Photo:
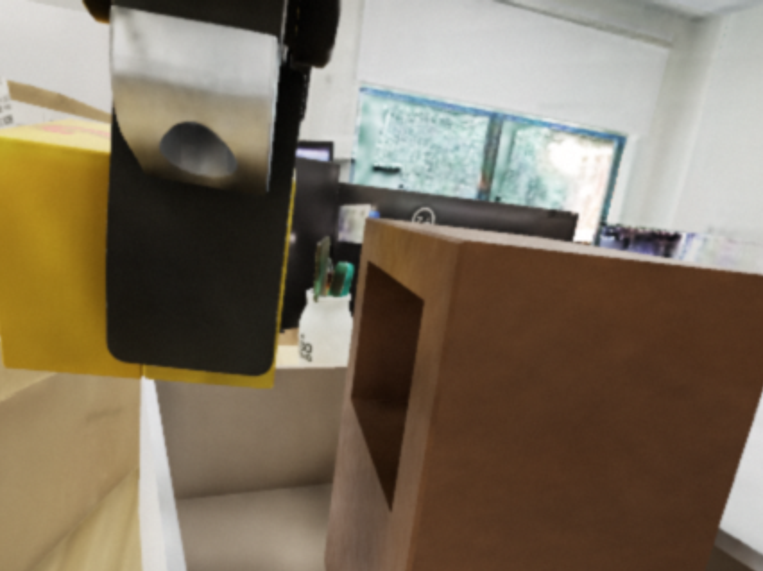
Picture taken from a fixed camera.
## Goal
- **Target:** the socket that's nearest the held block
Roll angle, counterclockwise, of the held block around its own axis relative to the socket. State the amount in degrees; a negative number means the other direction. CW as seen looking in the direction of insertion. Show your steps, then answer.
Across its leading end, its midline runs from [276, 329] to [294, 158]
Matched to the socket, that would run from [275, 333] to [293, 158]
So it's rolled about 10° clockwise
=> -10
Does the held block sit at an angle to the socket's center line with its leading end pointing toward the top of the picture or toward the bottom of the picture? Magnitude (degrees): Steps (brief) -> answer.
Leading end at [284, 249]
30 mm back along its center line: [109, 227]
If it were straight, that would be at [109, 230]
The difference has a component of 2.9 px toward the top of the picture
At about 5.87 px/mm, that's 2.9 / 5.87 = 0.5 mm
Its rear end leans asin(0.5 / 30) = 1° that way, so its leading end points toward the bottom of the picture
=> down, 1°
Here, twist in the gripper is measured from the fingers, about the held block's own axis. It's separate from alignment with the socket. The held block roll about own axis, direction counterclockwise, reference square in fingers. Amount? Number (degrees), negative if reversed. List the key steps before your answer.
Across its leading end, its midline runs from [276, 329] to [294, 158]
Square in the fingers, that would run from [275, 333] to [294, 157]
So it's rolled about 9° clockwise
=> -9
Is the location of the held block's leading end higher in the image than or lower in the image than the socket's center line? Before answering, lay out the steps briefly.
Leading end at [284, 249], socket at [377, 363]
Gap along the axis ≈ 19.4 mm
Pushed straight in, it lands at [388, 260]
Its miss has a component of 103.3 px toward the top of the picture
Scale that way ≈ 5.29 px/mm
Offset = 103.3 / 5.29 = 19.5 mm
=> higher
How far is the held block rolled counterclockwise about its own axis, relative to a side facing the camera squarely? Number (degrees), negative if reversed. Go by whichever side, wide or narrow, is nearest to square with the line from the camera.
-15
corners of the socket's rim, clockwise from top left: [368, 259], [424, 299], [391, 515], [350, 399]
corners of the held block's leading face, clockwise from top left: [293, 145], [296, 179], [272, 391], [278, 288]
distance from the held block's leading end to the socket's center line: 19.6 mm
